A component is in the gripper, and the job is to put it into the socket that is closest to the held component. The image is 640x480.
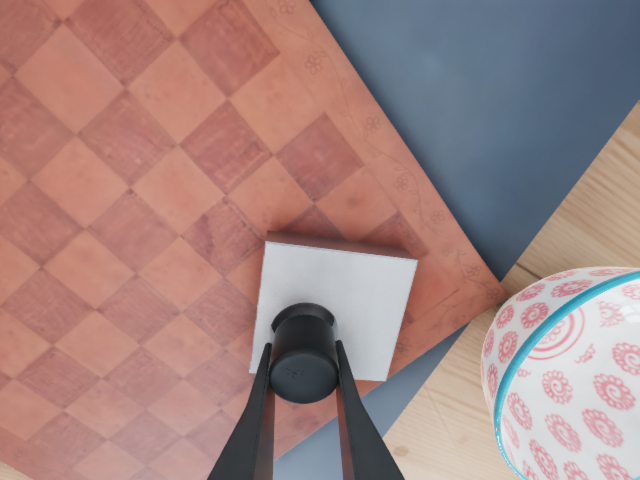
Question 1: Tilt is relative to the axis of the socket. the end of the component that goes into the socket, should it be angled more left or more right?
left
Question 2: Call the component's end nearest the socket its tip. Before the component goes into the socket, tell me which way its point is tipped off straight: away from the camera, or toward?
Toward
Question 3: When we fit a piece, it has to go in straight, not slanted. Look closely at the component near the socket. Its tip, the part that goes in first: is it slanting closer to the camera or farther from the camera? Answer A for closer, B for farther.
A
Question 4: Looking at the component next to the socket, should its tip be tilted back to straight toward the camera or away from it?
Its tip should be tilted back away from the camera.
